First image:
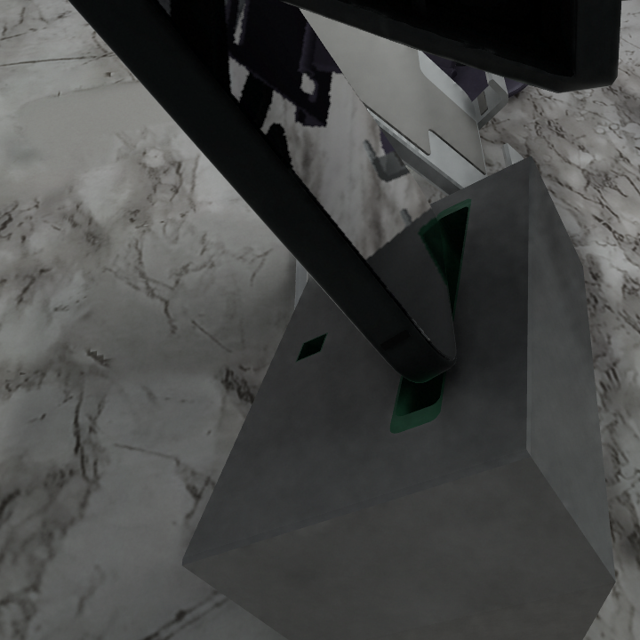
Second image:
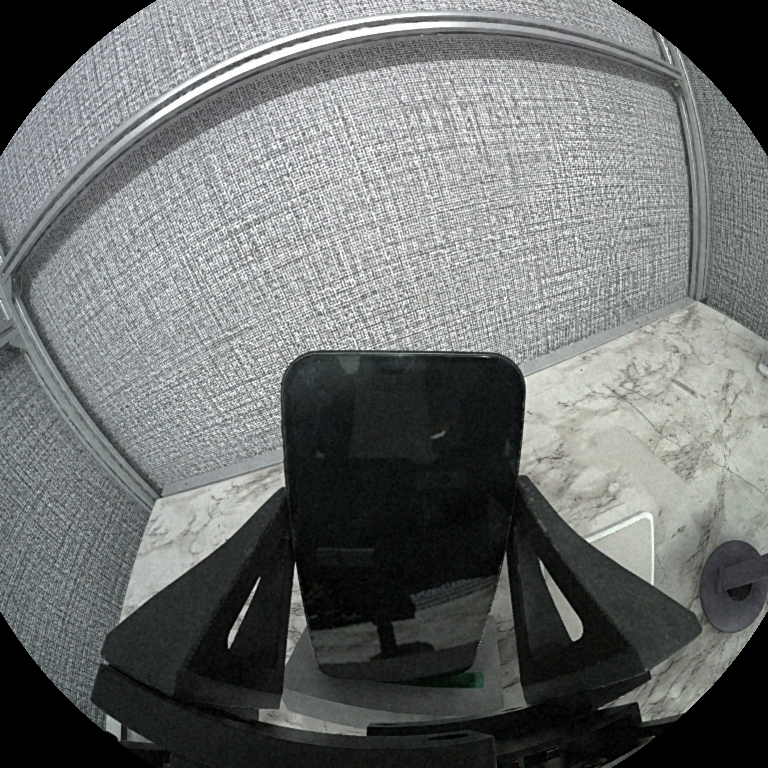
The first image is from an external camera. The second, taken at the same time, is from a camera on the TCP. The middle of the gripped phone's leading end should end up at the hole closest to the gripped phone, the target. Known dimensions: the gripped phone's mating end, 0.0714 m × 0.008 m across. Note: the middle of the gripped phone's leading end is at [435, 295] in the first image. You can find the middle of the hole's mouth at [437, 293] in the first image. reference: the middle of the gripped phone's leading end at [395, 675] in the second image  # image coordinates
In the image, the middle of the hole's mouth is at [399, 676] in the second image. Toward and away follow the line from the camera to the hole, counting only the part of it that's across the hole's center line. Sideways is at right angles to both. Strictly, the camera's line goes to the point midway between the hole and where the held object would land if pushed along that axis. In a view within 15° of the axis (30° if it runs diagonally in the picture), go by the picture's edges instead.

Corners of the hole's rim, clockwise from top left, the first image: [437, 220], [469, 205], [439, 402], [393, 419]
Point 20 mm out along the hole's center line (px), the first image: [385, 212]
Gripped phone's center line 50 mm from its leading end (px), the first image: [262, 67]
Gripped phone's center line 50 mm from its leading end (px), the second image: [398, 613]
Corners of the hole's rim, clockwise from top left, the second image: [327, 657], [475, 672], [475, 687], [322, 670]
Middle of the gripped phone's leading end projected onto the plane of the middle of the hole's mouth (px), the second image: [395, 676]
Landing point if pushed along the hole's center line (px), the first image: [437, 298]
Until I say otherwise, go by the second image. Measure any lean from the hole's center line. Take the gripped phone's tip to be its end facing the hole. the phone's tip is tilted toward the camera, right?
yes
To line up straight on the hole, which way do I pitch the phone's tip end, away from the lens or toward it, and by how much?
Away from the lens, 3°
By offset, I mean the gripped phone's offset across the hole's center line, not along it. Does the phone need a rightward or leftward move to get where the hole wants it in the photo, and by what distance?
Rightward, 1.9 mm
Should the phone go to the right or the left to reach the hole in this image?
The right
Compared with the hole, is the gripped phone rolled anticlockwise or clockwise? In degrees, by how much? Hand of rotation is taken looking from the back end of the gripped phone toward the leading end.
Anticlockwise, 10°
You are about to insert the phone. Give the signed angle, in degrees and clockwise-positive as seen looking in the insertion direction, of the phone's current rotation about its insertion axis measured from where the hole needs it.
-10°
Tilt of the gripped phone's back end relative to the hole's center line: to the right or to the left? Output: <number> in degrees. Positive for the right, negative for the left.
-1
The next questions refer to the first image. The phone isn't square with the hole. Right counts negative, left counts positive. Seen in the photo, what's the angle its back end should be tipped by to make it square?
-3°
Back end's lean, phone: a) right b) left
b
